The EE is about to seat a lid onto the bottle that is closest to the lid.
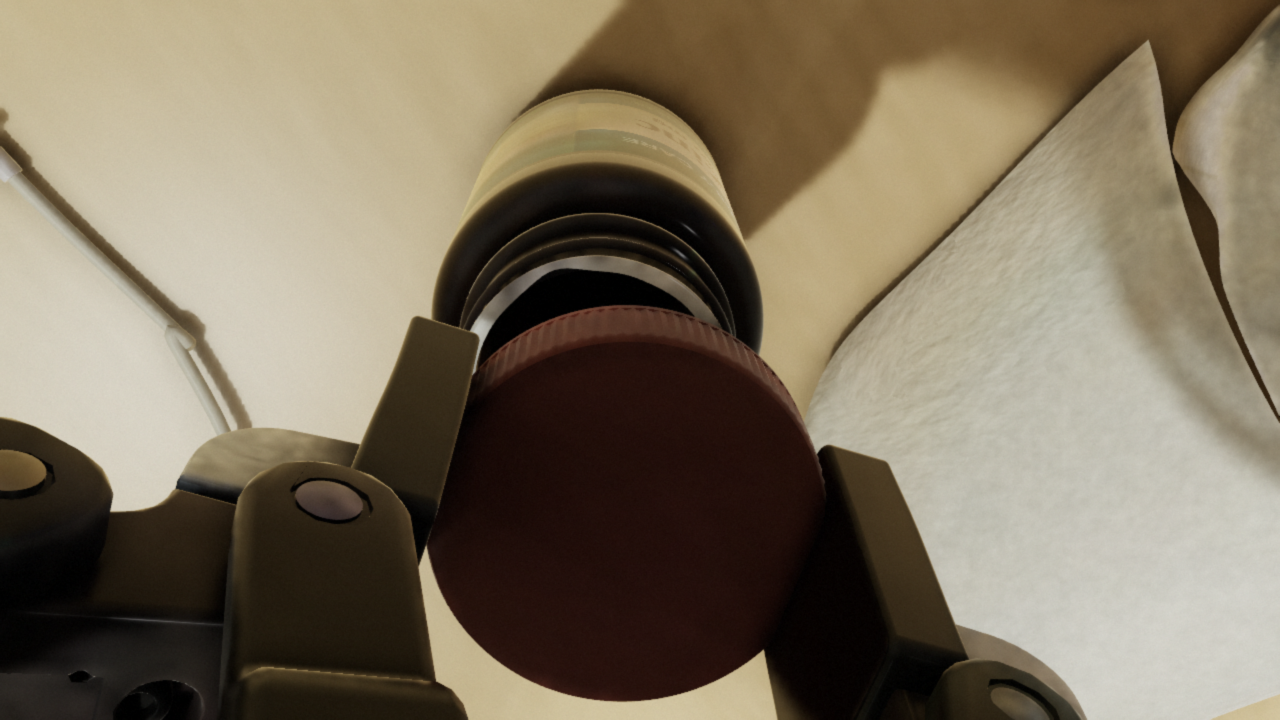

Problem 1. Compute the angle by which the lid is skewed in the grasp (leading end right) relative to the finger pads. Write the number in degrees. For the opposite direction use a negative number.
0
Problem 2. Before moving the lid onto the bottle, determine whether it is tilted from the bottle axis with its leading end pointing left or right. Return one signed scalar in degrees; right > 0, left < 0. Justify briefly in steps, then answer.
Leading end at (624, 486)
10 mm back along its center line: (627, 527)
If it were straight, that would be at (625, 532)
The difference has a component of 2.0 px right
At about 9.92 px/mm, that's 2.0 / 9.92 = 0.2 mm
Its tail end leans asin(0.2 / 10) = 1° that way, so its leading end points left
Answer: -1
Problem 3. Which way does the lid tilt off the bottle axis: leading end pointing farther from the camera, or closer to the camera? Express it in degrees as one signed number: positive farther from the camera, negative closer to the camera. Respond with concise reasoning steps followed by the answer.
If it were straight, the lid would be seen about 27° from end-on
It's seen about 25° from end-on
Its tail end leans 27 - 25 = 2° closer to the camera, so its leading end points farther from the camera
Answer: +2
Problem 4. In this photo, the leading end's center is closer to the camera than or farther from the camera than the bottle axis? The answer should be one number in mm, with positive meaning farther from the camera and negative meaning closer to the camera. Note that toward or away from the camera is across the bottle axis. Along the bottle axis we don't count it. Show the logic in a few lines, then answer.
Leading end at (624, 486), bottle at (596, 390)
Gap along the axis ≈ 23.4 mm
Pushed straight on, it lands at (621, 400)
Its miss has a component of 10.1 px farther from the camera
Scale that way ≈ 7.33 px/mm
Offset = 10.1 / 7.33 = 1.4 mm
Answer: +1.4
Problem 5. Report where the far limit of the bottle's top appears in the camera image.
(598, 515)
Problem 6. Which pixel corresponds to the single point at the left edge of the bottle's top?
(455, 391)
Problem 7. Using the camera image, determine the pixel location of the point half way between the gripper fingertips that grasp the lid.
(630, 464)
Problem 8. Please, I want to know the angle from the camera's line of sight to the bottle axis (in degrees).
23°
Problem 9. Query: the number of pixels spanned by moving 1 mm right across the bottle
8.0
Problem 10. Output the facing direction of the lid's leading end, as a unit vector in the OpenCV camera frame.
[-0.05, -0.32, 0.95]
